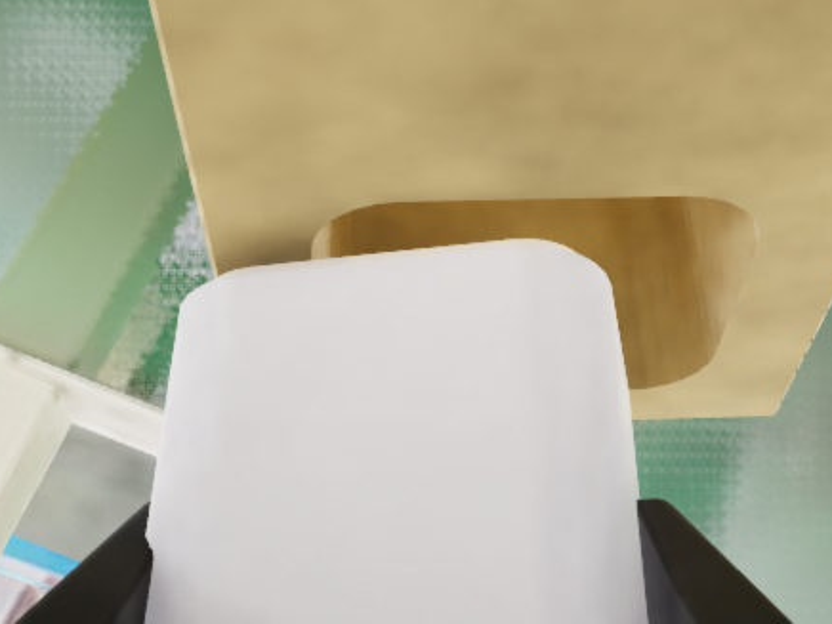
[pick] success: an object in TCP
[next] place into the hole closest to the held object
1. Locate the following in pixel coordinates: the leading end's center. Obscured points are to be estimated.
(416, 344)

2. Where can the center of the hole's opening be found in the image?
(528, 307)

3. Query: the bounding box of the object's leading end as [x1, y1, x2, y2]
[165, 219, 627, 441]

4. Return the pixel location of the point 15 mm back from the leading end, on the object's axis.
(414, 500)

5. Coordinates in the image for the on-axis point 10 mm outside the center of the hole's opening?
(536, 408)

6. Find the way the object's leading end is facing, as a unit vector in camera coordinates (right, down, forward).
[-0.02, -0.76, 0.65]

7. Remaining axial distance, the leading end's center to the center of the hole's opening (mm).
2.1 mm

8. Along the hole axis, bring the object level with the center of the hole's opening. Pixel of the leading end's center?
(416, 323)

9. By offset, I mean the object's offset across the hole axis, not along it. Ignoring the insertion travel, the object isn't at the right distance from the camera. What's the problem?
It's too far from the camera.

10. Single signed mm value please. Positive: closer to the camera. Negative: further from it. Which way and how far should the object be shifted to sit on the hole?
1.9

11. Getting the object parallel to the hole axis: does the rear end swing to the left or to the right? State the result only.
Right

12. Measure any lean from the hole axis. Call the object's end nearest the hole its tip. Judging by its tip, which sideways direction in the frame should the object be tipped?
Left

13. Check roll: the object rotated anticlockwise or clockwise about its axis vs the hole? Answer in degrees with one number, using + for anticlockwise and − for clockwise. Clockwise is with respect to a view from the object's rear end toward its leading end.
+11

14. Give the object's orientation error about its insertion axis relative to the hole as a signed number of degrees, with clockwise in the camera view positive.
-11°

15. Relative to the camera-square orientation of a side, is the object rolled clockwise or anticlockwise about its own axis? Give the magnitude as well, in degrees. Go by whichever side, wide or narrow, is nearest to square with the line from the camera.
12° anticlockwise

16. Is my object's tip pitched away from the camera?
Yes.

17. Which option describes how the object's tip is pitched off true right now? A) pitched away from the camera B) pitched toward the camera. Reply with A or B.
A

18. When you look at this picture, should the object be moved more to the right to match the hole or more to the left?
right
